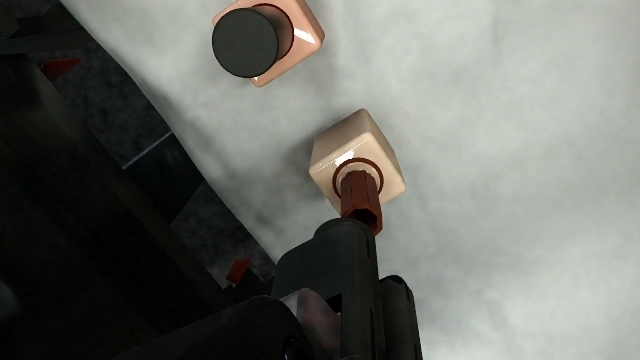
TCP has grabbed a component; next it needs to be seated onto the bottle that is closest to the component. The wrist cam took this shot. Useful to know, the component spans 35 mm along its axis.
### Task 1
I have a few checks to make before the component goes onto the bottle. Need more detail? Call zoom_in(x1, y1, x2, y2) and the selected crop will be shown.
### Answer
zoom_in(260, 170, 410, 320)
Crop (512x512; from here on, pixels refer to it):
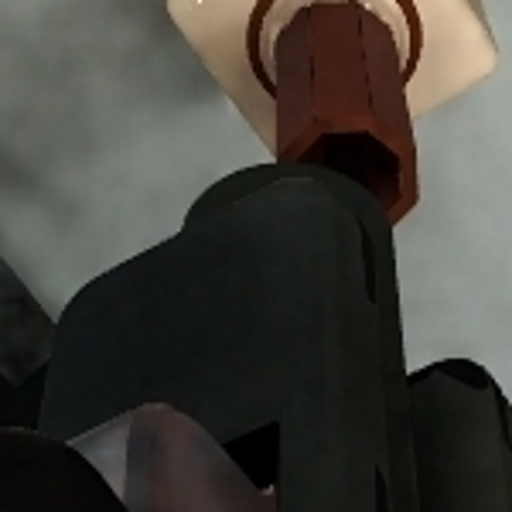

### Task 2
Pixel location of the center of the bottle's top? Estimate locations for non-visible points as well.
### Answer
x=347, y=180

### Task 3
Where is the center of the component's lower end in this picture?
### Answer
x=286, y=243

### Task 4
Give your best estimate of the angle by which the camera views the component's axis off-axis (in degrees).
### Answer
41

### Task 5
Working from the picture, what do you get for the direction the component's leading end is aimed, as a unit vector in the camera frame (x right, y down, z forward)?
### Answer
[0.04, -0.56, 0.83]

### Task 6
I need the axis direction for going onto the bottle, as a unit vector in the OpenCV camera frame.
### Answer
[0.04, -0.37, 0.93]

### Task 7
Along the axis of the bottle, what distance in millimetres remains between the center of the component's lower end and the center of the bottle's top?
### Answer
10.9 mm

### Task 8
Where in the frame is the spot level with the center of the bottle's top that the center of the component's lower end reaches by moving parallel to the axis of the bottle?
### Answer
x=285, y=181

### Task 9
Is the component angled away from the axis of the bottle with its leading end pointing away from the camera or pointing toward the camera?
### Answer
Toward

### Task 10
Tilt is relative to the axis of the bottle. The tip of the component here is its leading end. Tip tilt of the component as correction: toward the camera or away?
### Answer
As correction, the tip should be tilted 12° away from the camera.

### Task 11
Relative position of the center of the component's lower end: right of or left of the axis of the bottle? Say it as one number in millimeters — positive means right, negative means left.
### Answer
-5.3
